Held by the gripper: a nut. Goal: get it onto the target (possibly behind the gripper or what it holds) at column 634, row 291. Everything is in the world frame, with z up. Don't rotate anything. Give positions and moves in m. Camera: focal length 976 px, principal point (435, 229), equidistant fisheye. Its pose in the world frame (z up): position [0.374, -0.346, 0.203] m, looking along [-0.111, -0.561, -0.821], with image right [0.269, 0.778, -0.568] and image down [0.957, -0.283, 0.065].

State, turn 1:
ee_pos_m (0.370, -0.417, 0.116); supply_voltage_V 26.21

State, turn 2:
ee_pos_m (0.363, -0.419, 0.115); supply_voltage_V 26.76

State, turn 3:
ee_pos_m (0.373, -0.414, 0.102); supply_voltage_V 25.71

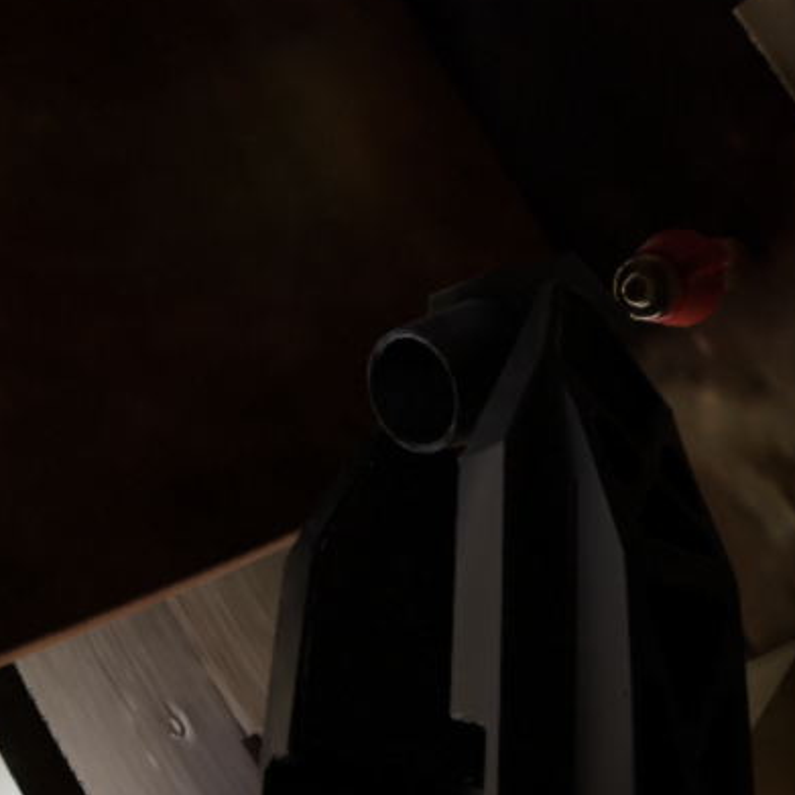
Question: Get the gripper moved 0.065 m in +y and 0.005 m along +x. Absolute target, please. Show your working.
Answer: Now at (0.373, -0.414, 0.102)
Move by (0.005, 0.065, 0.000)
x: 0.373 + 0.005 = 0.378
y: -0.414 + 0.065 = -0.349
z: 0.102 + 0.000 = 0.102
=> (0.378, -0.349, 0.102)
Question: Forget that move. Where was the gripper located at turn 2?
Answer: (0.363, -0.419, 0.115)
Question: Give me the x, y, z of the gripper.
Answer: (0.373, -0.414, 0.102)
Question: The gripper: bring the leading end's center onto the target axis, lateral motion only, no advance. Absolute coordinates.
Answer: (0.370, -0.416, 0.102)
